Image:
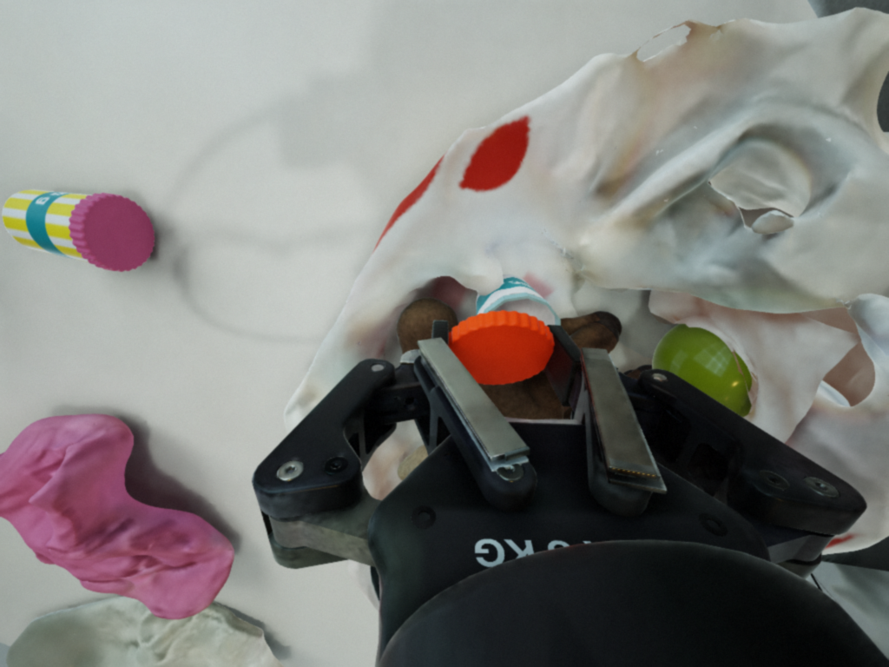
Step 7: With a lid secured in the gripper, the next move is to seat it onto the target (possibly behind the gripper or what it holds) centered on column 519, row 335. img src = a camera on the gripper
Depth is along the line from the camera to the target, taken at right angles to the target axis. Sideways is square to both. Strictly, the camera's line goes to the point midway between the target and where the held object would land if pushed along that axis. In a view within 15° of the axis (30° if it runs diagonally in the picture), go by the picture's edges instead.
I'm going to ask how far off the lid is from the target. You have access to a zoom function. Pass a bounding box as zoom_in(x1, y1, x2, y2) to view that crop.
zoom_in(380, 180, 640, 440)
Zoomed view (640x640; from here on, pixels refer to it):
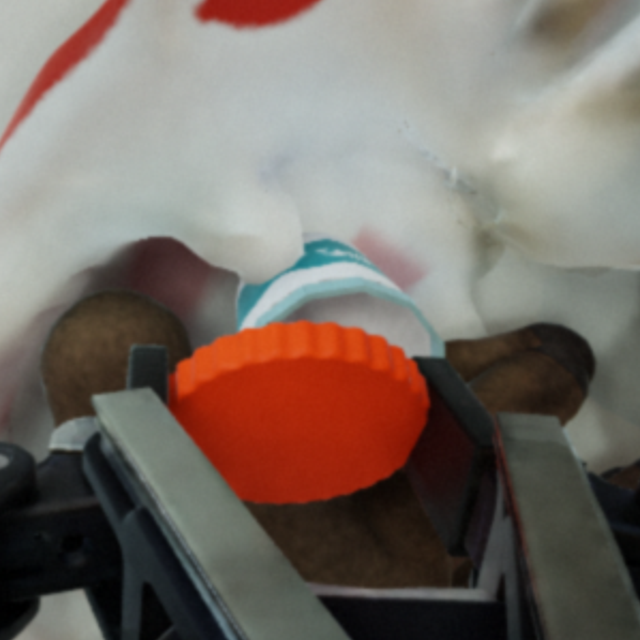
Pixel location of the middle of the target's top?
x=342, y=383
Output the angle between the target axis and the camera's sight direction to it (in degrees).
29.6
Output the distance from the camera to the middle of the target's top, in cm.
19.2 cm
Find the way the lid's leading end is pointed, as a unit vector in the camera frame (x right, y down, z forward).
[0.01, -0.79, 0.61]
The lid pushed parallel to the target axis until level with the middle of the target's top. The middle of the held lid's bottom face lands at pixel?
x=275, y=361
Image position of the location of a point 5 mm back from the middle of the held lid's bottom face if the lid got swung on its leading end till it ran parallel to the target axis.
x=292, y=418
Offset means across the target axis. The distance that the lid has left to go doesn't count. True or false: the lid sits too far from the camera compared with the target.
False
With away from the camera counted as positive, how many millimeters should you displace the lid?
11 mm
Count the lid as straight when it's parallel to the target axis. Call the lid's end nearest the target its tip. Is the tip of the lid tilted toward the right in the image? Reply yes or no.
yes
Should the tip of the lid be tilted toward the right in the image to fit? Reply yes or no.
no
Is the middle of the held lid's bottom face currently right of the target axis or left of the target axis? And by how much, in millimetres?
12 mm left
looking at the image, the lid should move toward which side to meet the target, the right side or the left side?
the right side
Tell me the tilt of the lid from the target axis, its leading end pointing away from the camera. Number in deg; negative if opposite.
-23.5
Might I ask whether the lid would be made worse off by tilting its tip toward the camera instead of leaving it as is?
Yes
